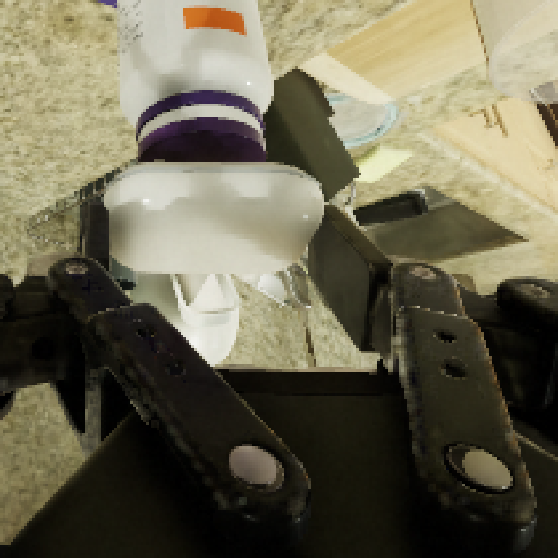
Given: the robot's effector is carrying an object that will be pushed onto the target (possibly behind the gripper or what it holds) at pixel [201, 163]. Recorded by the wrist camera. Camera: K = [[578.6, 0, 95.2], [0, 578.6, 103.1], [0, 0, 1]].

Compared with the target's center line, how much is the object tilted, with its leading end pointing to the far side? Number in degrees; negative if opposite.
+7.7
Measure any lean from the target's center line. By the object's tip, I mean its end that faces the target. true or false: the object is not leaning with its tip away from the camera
false
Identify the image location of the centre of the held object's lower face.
(204, 192)
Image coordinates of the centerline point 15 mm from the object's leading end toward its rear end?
(210, 239)
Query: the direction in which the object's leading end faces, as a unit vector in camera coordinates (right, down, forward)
[0.03, -0.76, 0.65]
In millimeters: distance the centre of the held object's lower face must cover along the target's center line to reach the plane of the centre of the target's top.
9.6 mm
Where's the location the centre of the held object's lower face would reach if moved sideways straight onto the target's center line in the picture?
(204, 192)
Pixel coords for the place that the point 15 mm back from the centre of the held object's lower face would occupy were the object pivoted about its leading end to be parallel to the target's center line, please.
(210, 242)
